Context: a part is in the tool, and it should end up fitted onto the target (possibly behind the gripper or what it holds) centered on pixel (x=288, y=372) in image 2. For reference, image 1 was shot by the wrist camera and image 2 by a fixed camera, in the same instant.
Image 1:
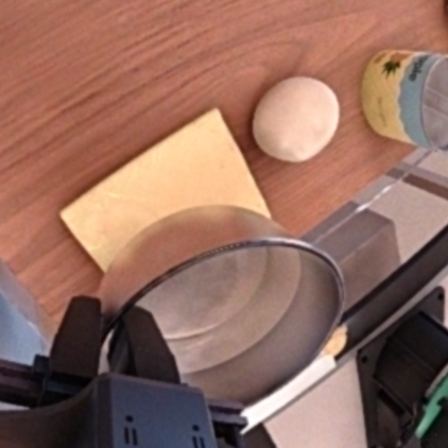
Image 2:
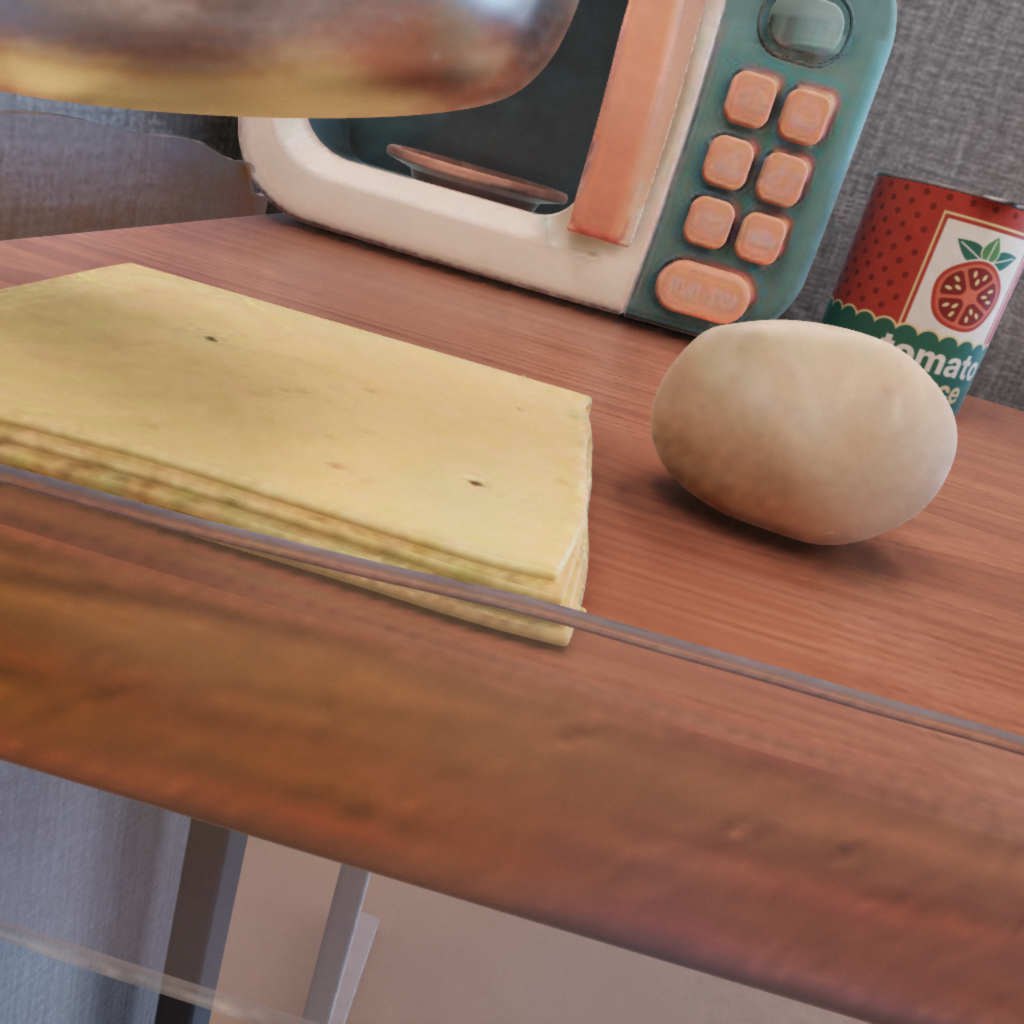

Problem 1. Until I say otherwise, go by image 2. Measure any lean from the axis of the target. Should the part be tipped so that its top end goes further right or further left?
right
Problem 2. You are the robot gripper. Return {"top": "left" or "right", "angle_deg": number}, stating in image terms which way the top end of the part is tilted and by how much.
{"top": "left", "angle_deg": 12.1}
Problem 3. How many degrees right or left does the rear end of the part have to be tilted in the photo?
12.1° right.
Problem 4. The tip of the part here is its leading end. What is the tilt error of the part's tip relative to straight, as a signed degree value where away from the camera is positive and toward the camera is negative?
+7.8°
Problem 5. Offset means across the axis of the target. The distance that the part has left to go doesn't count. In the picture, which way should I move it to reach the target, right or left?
right
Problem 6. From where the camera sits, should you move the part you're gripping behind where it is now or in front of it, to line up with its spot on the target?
In front
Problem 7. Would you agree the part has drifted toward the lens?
No
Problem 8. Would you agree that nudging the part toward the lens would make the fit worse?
No
